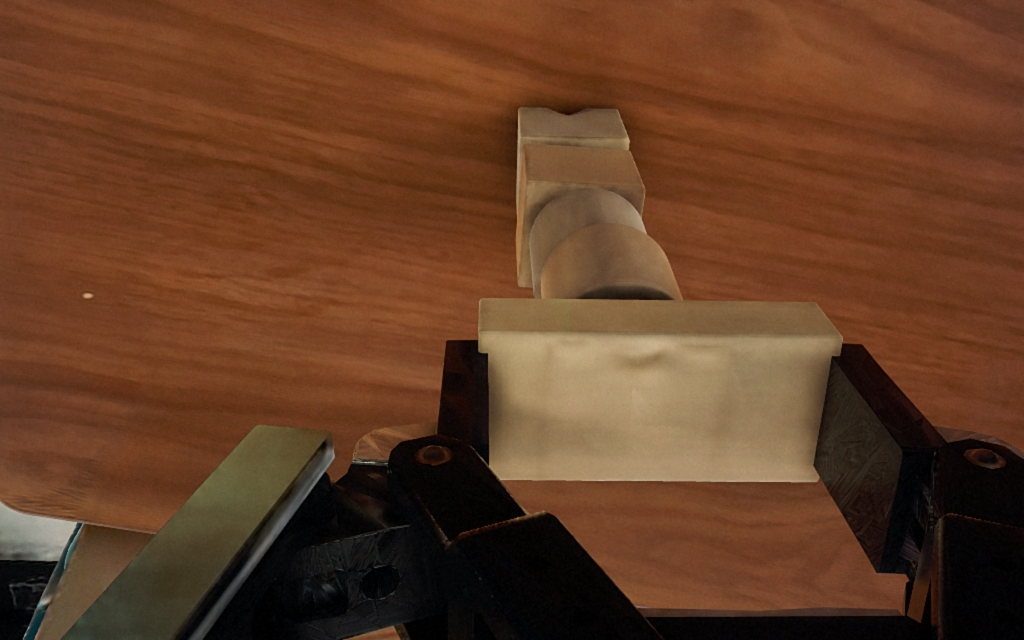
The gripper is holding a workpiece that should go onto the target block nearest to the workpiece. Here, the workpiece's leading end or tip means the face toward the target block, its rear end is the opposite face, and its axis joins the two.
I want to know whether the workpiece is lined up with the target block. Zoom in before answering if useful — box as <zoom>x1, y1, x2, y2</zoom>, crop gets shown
<zoom>410, 110, 870, 570</zoom>
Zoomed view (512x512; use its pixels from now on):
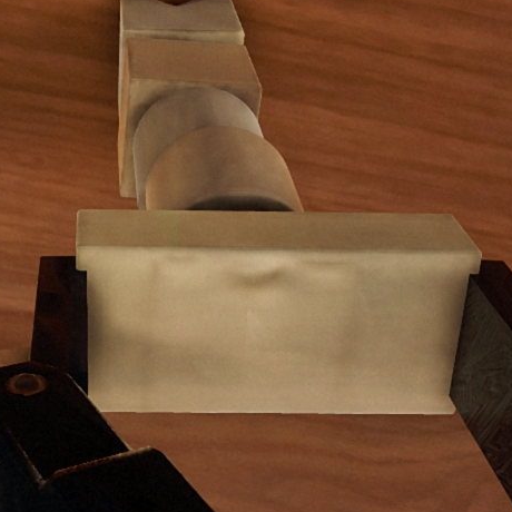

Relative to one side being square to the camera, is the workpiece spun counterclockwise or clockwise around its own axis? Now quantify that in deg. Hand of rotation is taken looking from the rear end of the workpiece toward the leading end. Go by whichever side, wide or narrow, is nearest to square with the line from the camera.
20° clockwise

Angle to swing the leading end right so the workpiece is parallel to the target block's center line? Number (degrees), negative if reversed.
1

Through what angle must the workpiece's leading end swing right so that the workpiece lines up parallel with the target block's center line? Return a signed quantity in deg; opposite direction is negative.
1

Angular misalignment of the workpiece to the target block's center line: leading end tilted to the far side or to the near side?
Far side

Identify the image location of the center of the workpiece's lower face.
(259, 289)

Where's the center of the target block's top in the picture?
(235, 268)

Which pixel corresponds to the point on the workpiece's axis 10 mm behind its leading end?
(268, 318)

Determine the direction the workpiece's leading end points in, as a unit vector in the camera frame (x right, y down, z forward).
[-0.02, -0.40, 0.92]

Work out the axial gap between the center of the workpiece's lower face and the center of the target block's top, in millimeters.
8.3

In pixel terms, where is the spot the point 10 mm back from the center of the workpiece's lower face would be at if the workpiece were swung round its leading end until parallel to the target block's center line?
(267, 322)
